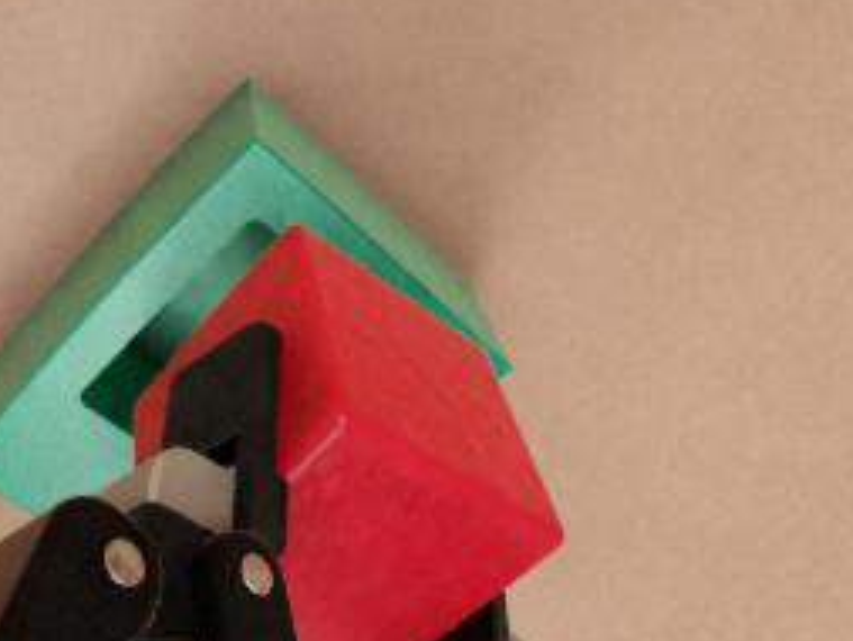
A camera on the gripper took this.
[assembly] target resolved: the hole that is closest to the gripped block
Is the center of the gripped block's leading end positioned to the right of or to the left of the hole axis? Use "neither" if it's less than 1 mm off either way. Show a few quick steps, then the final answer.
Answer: Leading end at [310, 374], hole at [260, 386]
Gap along the axis ≈ 11.4 mm
Pushed straight in, it lands at [303, 341]
Its miss has a component of 50.1 px to the right
Scale that way ≈ 5.0 px/mm
Offset = 50.1 / 5.0 = 10.0 mm
=> Right
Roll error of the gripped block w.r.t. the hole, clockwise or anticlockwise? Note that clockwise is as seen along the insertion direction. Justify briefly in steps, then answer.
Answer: Across its leading end, its midline runs from [234, 453] to [397, 286]
Matched to the hole, that would run from [224, 448] to [406, 293]
So it's rolled about 6° anticlockwise
=> Anticlockwise
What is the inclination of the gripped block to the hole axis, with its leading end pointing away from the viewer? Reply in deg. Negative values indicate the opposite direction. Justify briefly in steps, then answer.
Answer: Leading end at [310, 374]
30 mm back along its center line: [335, 489]
If it were straight, that would be at [331, 481]
The difference has a component of 8.9 px away from the viewer
At about 4.51 px/mm, that's 8.9 / 4.51 = 2.0 mm
Its tail end leans asin(2.0 / 30) = 4° that way, so its leading end points toward the viewer
=> -4
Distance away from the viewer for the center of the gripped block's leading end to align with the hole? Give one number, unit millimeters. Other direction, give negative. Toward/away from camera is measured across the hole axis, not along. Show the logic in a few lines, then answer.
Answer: Leading end at [310, 374], hole at [260, 386]
Gap along the axis ≈ 11.4 mm
Pushed straight in, it lands at [303, 341]
Its miss has a component of 37.6 px toward the viewer
Scale that way ≈ 4.1 px/mm
Offset = 37.6 / 4.1 = 9.2 mm
=> 9.2
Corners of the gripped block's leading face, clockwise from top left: [292, 215], [486, 348], [325, 497], [131, 402]
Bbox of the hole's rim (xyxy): [74, 214, 443, 520]
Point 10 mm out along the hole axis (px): [263, 416]
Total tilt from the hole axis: 4 deg
